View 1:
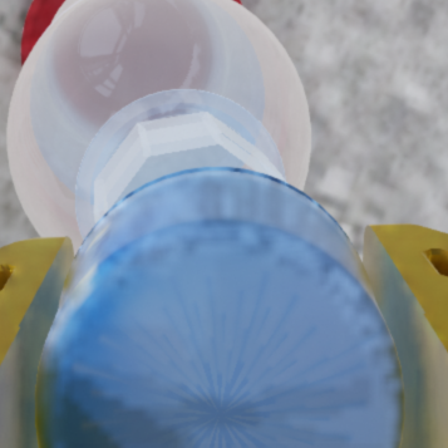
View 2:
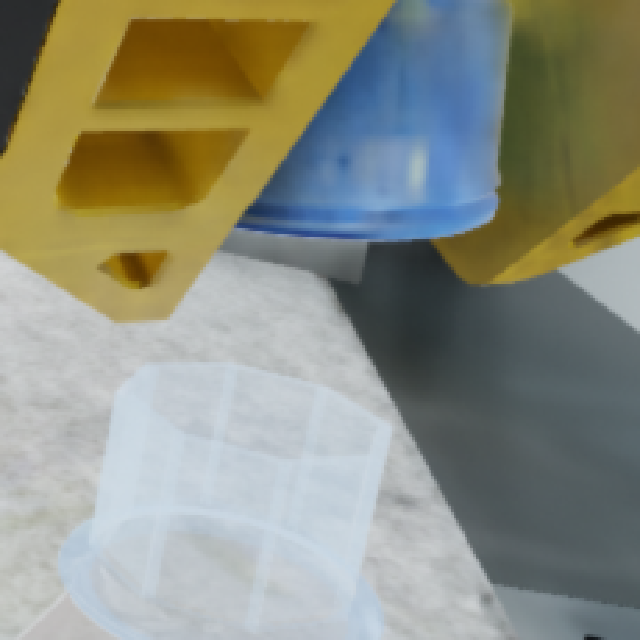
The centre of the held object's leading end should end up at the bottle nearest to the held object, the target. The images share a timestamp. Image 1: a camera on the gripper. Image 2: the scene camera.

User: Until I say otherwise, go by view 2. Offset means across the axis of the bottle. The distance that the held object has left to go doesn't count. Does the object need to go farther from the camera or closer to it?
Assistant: Farther from the camera, by 1.7 mm.
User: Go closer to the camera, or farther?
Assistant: Farther.
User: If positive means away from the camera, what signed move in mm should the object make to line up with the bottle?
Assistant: +1.7 mm
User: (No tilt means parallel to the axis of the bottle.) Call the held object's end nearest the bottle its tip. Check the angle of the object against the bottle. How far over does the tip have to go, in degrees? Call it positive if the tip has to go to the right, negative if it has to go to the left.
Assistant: -6°
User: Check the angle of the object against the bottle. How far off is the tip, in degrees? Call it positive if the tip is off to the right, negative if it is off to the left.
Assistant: +6°
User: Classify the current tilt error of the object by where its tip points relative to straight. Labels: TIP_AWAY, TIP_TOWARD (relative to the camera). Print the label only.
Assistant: TIP_AWAY
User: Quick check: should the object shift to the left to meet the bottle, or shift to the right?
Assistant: It should shift to the left.
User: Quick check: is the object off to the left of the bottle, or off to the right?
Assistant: It's off to the right.
